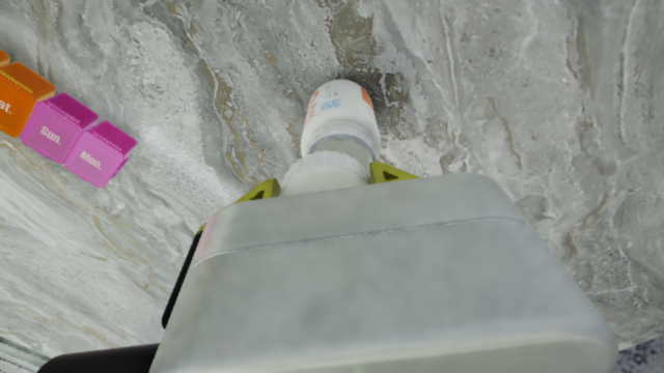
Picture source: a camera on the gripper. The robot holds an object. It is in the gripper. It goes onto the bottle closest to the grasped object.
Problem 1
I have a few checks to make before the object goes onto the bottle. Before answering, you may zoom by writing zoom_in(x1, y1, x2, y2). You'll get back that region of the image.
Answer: zoom_in(240, 100, 430, 290)
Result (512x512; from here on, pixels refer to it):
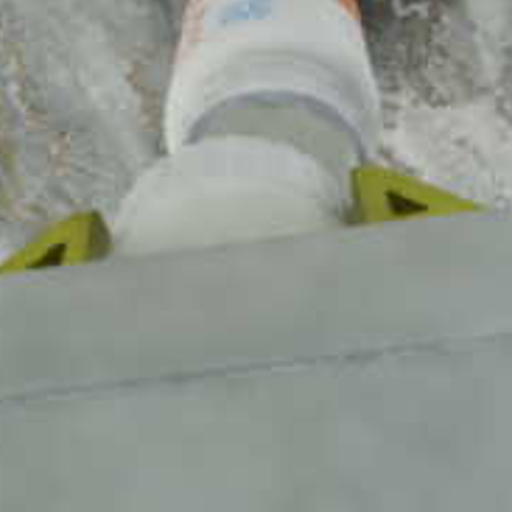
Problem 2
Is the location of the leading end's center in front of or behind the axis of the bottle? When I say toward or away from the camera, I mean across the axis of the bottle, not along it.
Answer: behind
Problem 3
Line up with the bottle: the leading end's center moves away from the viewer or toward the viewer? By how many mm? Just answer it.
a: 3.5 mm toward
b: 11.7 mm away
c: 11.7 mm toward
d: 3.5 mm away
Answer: a
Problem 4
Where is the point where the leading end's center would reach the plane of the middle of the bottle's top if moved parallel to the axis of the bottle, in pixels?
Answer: [239, 196]
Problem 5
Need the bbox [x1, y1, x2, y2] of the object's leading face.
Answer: [111, 135, 359, 356]
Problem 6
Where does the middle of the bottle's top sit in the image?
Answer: [273, 180]
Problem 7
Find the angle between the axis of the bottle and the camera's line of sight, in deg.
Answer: 30°
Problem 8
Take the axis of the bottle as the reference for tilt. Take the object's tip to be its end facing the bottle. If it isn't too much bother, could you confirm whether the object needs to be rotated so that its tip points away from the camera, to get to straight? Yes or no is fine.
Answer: No
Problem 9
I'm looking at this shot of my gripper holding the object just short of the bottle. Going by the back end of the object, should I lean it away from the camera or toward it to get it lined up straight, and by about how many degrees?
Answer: Away from the camera, 7°
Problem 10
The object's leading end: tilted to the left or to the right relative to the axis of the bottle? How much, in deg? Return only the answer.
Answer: left, 2°
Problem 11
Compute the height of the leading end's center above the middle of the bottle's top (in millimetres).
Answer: 18.3 mm
